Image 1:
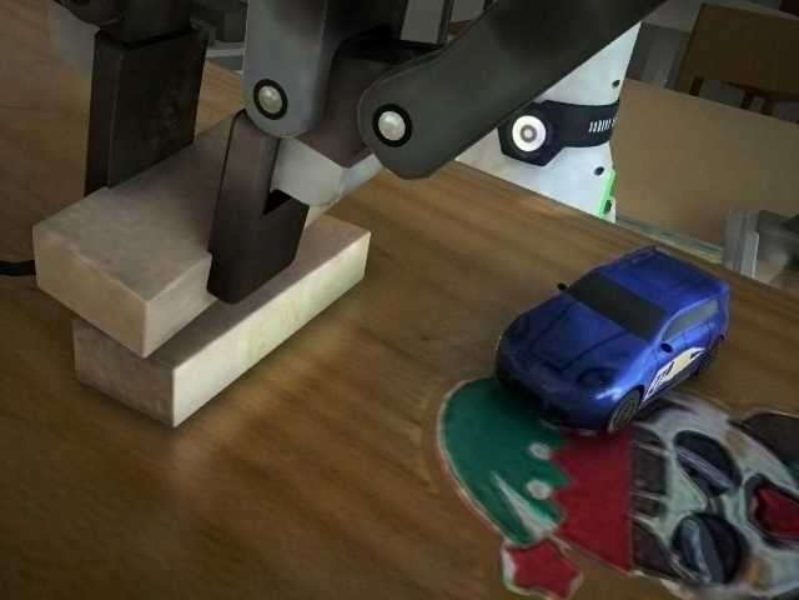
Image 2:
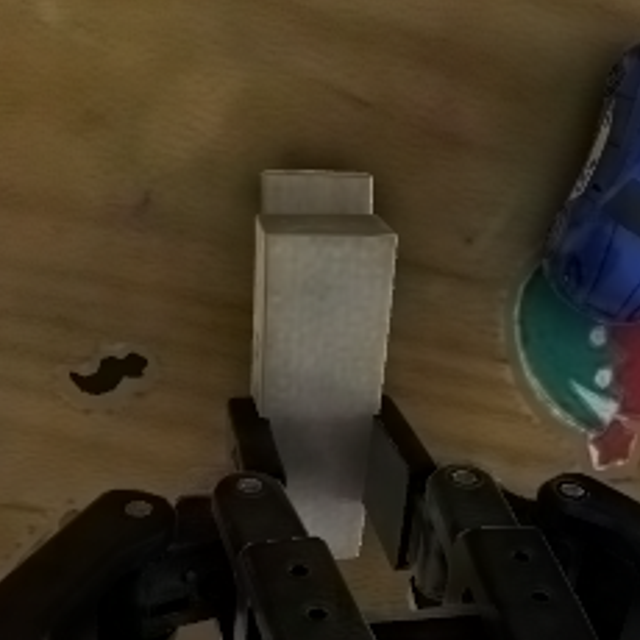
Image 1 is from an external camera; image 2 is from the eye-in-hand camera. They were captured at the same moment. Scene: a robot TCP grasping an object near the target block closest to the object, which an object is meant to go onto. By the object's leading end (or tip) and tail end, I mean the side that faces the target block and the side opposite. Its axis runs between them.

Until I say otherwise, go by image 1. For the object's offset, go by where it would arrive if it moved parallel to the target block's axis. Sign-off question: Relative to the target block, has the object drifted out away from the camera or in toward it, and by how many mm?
In toward the camera, 5 mm
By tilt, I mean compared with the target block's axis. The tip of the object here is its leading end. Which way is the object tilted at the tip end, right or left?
Left
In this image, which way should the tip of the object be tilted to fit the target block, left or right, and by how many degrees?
Right, 4 degrees
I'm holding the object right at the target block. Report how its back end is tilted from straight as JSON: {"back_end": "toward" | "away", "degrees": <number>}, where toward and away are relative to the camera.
{"back_end": "toward", "degrees": 15}
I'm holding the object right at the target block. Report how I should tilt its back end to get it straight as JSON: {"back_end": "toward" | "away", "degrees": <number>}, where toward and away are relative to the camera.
{"back_end": "away", "degrees": 15}
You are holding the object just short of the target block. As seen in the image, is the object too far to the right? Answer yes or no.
No
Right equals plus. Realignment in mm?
4 mm
